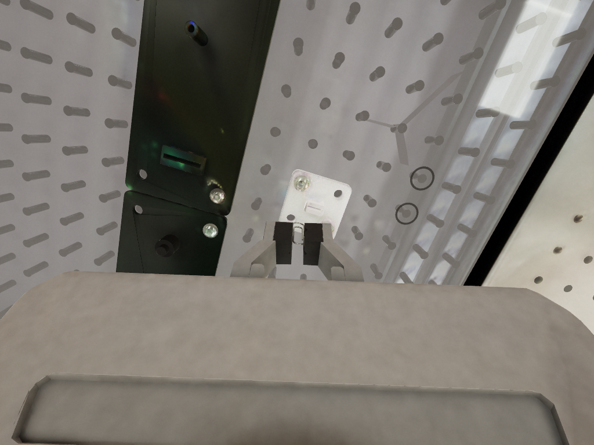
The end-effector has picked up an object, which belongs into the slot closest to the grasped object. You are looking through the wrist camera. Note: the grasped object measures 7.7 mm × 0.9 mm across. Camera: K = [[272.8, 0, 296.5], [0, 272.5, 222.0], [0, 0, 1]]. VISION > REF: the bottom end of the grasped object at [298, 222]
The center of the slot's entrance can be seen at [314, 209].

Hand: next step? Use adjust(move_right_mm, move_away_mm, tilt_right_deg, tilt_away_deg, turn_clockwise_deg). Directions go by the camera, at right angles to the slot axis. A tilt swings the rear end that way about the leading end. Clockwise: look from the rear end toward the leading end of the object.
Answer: adjust(11.0, -6.6, 0, 0, 7)
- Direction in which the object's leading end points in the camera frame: [0.01, -0.31, 0.95]
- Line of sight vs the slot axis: 15.6°
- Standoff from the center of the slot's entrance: 4.9 mm
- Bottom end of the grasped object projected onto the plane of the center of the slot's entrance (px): [298, 220]
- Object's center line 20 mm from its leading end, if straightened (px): [298, 233]
